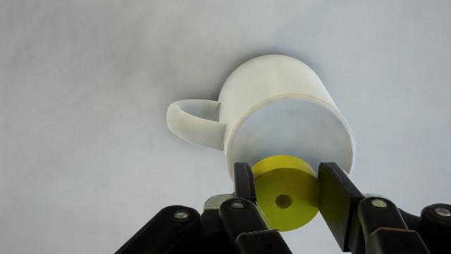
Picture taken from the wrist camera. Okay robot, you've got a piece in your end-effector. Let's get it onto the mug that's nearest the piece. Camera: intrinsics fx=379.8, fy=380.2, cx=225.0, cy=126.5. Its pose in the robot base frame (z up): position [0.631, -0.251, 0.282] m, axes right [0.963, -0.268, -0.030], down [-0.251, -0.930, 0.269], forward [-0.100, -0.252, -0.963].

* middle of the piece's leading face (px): [279, 187]
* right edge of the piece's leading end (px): [316, 176]
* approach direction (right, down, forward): [0.03, -0.27, 0.96]
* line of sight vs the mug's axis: 21.6°
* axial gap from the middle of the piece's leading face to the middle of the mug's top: 10 mm
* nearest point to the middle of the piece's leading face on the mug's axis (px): [293, 164]
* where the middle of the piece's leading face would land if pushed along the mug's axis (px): [277, 178]

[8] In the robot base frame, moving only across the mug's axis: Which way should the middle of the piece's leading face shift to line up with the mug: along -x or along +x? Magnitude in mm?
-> 9 mm +x

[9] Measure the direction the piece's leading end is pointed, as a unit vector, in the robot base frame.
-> [0.00, 0.20, -0.98]

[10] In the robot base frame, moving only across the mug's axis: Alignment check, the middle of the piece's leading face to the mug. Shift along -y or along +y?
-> +y

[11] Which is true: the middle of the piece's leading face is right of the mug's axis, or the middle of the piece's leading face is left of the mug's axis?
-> left

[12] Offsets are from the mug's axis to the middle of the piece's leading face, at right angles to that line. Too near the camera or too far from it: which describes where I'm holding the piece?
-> Too far from it.

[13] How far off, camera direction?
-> 9 mm too far from the camera.

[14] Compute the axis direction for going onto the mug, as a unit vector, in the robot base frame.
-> [0.00, 0.00, -1.00]

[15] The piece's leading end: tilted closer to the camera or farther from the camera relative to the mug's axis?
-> closer

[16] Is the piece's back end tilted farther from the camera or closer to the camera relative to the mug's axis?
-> farther
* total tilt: 11.3°
